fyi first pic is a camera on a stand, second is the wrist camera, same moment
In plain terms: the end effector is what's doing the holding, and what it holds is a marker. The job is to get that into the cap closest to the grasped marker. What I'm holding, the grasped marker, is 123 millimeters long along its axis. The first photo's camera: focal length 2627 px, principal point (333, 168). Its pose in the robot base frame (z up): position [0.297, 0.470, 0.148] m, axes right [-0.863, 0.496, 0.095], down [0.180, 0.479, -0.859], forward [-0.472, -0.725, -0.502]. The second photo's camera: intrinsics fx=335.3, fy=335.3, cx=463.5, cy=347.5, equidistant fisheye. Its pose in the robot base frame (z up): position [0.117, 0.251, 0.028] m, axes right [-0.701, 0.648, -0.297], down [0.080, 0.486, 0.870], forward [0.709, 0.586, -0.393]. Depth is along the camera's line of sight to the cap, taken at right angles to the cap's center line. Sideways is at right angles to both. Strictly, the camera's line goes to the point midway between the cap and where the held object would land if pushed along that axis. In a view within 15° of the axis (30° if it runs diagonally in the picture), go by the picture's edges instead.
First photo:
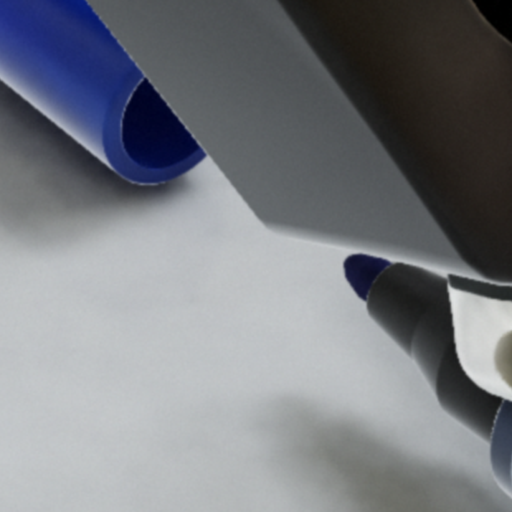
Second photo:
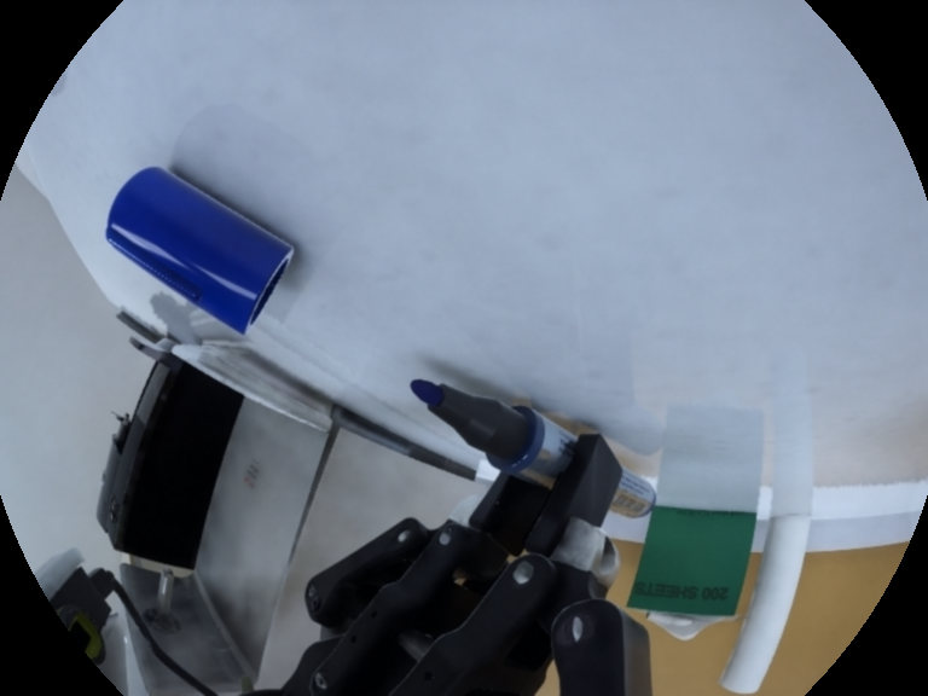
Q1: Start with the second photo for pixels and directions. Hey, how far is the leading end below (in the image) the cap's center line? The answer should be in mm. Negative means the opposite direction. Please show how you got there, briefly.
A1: Leading end at (411, 382), cap at (268, 291)
Gap along the axis ≈ 33.9 mm
Pushed straight in, it lands at (265, 301)
Its miss has a component of 10.4 px toward the bottom of the picture
Scale that way ≈ 5.53 px/mm
Offset = 10.4 / 5.53 = 1.9 mm
Final answer: 1.9

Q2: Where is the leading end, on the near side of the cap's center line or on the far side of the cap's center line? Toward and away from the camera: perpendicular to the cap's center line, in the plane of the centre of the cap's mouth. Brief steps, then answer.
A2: The second photo: leading end at (411, 382), cap at (268, 291)
The first photo: leading end at (347, 260), cap at (173, 112)
Let g be the gap along the axis, d the offset away from the second photo's camera, and s the offset downward in the second photo
s ≈ 1.9 mm
In the second photo it looks 34.1 mm out along the axis: 1.0 g + 0.1 d = 34.1
In the first photo it looks 1.6 mm across the axis (down is positive): 0.86 d - 0.52 s = 1.6
Solving: g = 33.8 mm, d = 3.0 mm
Final answer: far side

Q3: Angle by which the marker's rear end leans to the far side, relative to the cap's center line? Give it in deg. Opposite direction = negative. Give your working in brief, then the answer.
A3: Leading end at (411, 382)
50 mm back along its center line: (551, 457)
If it were straight, that would be at (553, 452)
The difference has a component of 0.9 px to the near side
At about 2.54 px/mm, that's 0.9 / 2.54 = 0.4 mm
Its rear end leans asin(0.4 / 50) = 0° that way
Final answer: 0
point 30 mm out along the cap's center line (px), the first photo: (348, 241)
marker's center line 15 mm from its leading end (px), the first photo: (447, 330)
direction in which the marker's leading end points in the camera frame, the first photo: [-0.62, -0.41, 0.66]
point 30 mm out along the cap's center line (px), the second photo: (404, 368)
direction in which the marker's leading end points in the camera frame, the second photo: [-0.74, -0.50, -0.46]
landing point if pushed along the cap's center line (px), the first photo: (148, 112)
